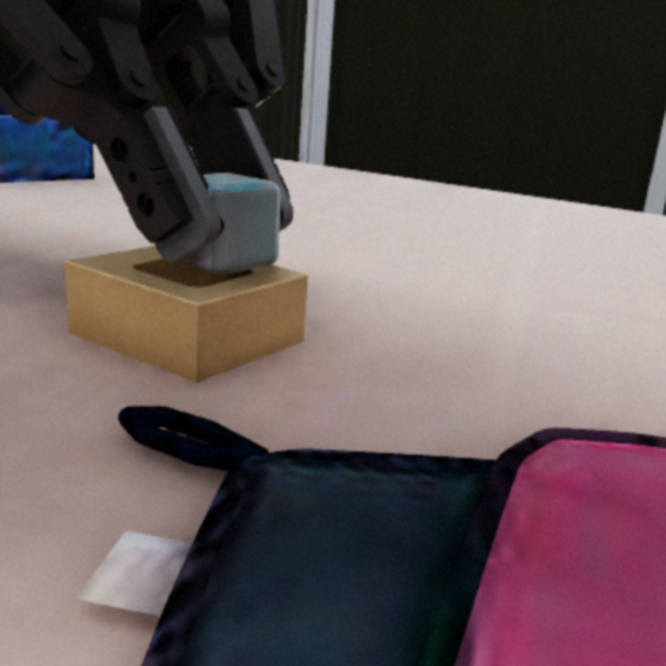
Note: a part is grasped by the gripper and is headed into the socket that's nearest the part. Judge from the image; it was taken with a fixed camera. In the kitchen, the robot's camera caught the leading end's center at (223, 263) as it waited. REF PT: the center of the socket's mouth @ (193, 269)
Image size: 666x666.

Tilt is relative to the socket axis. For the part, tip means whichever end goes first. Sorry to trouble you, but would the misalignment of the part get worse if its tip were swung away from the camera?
No
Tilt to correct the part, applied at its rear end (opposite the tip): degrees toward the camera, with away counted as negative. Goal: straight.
2°
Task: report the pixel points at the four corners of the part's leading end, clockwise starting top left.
(163, 260), (228, 251), (283, 266), (218, 278)
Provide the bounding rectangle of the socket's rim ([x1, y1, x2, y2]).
[122, 252, 261, 288]
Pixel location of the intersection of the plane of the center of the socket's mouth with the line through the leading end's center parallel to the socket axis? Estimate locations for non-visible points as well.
(223, 272)
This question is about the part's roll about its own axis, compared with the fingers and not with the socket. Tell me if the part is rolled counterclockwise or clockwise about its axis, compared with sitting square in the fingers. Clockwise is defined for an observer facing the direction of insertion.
clockwise
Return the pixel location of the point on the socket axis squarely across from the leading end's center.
(193, 260)
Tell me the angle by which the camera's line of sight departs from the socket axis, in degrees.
75
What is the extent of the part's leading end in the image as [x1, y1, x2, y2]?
[163, 251, 283, 278]
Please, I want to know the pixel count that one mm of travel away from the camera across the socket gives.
0.9
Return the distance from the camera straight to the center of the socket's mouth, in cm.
24.3 cm
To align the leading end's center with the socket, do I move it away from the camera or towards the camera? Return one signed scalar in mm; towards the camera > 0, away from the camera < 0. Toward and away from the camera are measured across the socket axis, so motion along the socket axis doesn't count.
-2
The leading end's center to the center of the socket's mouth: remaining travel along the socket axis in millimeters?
3 mm
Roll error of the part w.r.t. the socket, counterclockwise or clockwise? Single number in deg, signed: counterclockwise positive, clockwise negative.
-9
